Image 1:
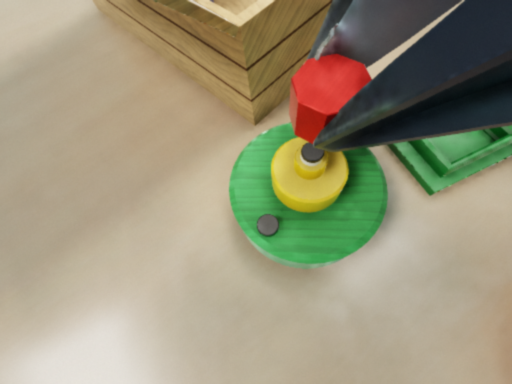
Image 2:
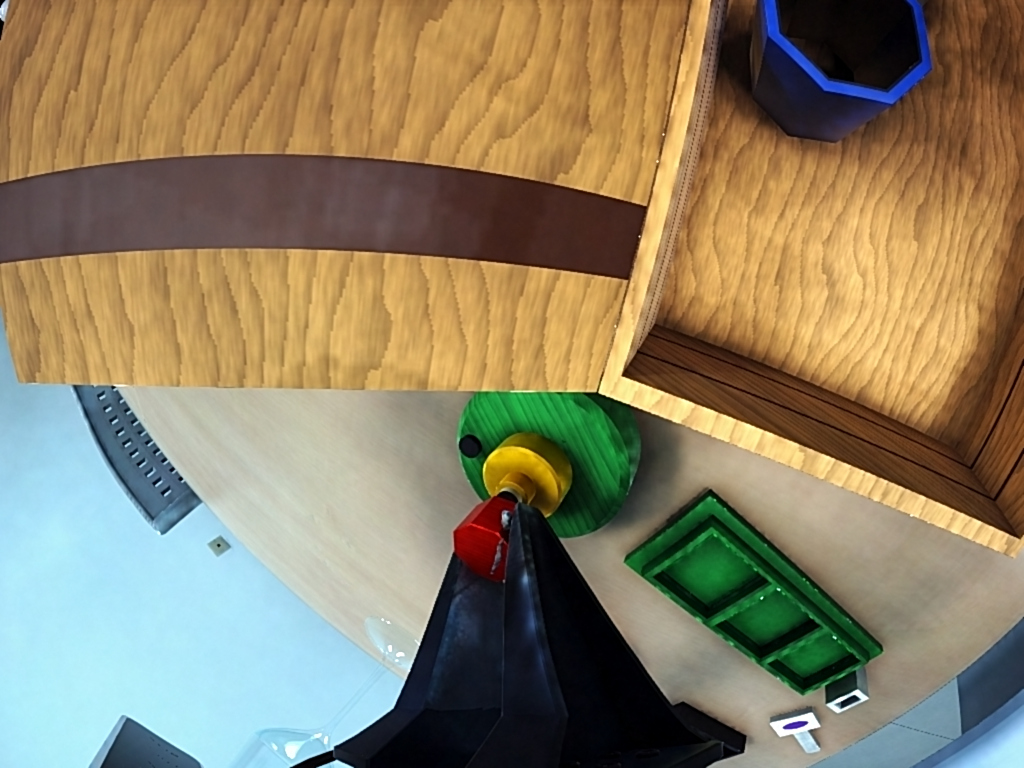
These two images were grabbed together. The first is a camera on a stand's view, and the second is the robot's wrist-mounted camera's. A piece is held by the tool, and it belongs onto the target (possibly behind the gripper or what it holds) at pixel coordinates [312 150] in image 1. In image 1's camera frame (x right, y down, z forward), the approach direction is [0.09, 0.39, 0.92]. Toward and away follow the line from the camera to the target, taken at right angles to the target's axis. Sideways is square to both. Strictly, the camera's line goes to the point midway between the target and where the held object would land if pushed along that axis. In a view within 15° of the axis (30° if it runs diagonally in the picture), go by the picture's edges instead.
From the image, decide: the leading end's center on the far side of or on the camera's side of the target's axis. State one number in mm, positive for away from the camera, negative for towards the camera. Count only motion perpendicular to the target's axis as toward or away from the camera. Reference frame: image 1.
5
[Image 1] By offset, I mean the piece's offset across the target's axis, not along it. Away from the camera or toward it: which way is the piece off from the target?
away
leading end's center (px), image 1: [322, 119]
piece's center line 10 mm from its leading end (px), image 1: [328, 95]
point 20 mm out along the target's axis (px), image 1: [322, 110]
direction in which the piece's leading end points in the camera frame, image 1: [0.09, 0.38, 0.92]
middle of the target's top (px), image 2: [505, 503]
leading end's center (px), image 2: [507, 524]
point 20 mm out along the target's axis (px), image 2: [475, 540]
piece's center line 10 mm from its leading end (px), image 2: [491, 544]
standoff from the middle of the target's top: 10 mm
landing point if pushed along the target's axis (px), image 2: [521, 506]
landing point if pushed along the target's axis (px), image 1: [318, 138]
